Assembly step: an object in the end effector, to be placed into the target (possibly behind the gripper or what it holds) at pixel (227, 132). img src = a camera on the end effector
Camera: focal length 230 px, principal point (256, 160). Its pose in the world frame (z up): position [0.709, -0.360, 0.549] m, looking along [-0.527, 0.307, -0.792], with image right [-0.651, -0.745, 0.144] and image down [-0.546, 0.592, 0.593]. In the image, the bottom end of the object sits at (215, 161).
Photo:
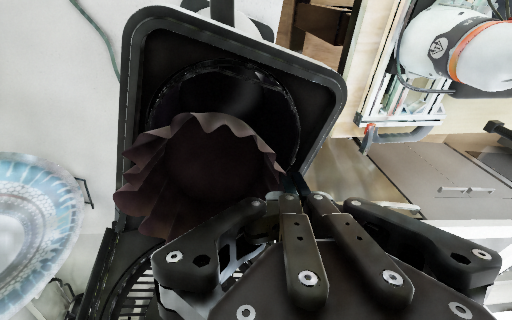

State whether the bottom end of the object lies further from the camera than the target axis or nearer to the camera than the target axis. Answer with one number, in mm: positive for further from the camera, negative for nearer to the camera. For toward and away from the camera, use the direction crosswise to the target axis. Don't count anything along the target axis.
17
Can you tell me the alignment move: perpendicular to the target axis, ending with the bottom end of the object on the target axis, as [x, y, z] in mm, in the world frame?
[3.8, -20.5, 0.0]
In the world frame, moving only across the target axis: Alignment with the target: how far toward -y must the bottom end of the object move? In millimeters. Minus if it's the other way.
20
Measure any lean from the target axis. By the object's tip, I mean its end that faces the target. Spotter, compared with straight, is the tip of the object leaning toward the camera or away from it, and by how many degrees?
Away from the camera, 13°
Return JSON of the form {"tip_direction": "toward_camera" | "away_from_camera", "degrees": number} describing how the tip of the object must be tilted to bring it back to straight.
{"tip_direction": "toward_camera", "degrees": 13}
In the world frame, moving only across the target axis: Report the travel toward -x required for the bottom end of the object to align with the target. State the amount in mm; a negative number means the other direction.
-4
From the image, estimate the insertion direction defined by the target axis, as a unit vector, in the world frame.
[0.00, 0.00, -1.00]
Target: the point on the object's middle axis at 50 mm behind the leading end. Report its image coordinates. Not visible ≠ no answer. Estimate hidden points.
(212, 189)
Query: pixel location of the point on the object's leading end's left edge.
(164, 162)
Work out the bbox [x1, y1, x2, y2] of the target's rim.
[152, 58, 294, 184]
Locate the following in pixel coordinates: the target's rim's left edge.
(153, 134)
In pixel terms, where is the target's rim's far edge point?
(228, 184)
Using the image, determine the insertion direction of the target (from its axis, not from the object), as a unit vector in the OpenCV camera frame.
[-0.14, -0.59, 0.79]
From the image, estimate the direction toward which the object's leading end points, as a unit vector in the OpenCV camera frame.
[-0.11, -0.41, 0.91]
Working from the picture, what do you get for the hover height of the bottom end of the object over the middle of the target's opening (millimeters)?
23 mm
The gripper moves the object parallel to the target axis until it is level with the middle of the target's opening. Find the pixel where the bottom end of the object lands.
(215, 147)
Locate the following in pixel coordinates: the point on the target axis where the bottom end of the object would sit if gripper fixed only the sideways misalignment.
(228, 145)
